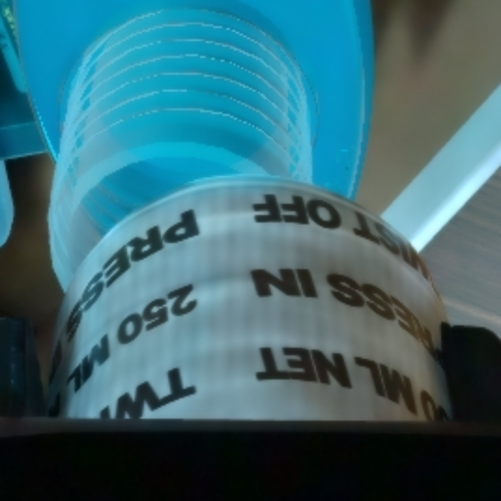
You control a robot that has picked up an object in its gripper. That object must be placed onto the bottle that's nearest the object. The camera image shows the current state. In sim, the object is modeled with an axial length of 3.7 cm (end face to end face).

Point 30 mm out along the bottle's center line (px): (162, 484)
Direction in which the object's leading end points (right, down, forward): [0.00, -0.55, 0.83]
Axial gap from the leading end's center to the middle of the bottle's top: 11 mm
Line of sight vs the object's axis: 35.1 degrees
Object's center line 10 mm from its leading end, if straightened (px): (249, 400)
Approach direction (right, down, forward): [0.01, -0.60, 0.80]
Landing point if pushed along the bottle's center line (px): (251, 251)
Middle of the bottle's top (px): (179, 252)

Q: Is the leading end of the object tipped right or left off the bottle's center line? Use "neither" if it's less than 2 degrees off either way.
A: neither
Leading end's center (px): (250, 323)

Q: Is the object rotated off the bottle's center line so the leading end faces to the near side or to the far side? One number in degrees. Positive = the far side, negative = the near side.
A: 3.5

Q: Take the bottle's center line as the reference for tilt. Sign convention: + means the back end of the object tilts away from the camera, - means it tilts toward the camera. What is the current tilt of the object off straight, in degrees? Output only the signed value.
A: -3.5
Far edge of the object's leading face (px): (242, 464)
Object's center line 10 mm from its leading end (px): (251, 395)
